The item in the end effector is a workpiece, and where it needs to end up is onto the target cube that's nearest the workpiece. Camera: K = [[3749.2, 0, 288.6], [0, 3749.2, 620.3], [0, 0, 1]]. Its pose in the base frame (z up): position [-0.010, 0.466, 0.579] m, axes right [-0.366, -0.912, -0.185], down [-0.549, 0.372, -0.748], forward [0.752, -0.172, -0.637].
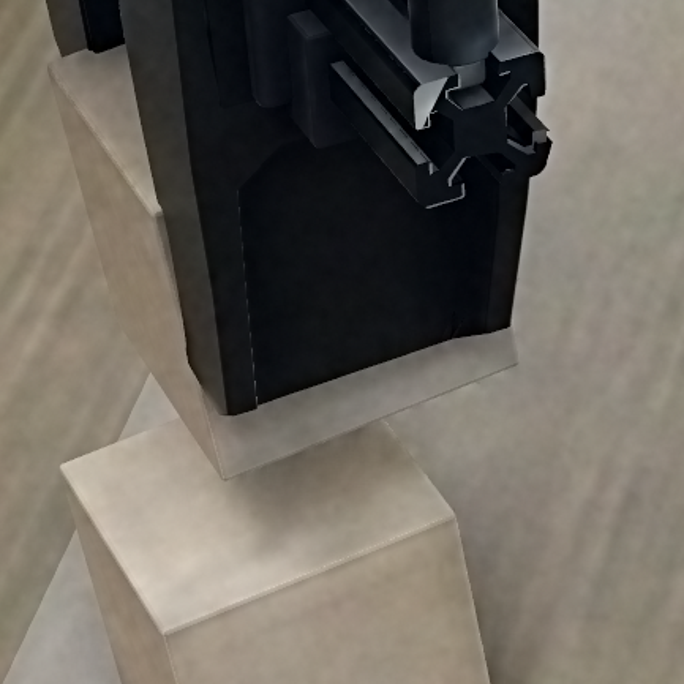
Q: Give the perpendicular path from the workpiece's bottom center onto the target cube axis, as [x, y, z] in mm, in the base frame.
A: [-1.8, 9.2, 0.0]

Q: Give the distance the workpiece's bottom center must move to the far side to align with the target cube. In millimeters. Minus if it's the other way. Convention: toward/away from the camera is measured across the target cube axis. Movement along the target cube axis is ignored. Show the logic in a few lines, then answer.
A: Bottom at [314, 344], target cube at [251, 487]
Gap along the axis ≈ 11.1 mm
Pushed straight on, it lands at [336, 440]
Its miss has a component of 26.1 px to the far side
Scale that way ≈ 6.65 px/mm
Offset = 26.1 / 6.65 = 3.9 mm
Final answer: -3.9

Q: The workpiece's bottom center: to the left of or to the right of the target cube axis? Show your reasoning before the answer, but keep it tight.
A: Bottom at [314, 344], target cube at [251, 487]
Gap along the axis ≈ 11.1 mm
Pushed straight on, it lands at [336, 440]
Its miss has a component of 93.5 px right
Scale that way ≈ 10.98 px/mm
Offset = 93.5 / 10.98 = 8.5 mm
Final answer: Right

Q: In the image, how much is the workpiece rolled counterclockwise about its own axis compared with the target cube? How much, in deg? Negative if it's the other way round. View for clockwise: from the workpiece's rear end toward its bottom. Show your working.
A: Across its bottom, its midline runs from [168, 401] to [459, 287]
Matched to the target cube, that would run from [169, 402] to [458, 286]
So it's rolled about 1° clockwise
Final answer: -1

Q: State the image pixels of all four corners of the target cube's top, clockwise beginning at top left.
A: [55, 463], [336, 352], [458, 512], [160, 633]

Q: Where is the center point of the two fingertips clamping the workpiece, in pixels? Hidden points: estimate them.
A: [290, 295]
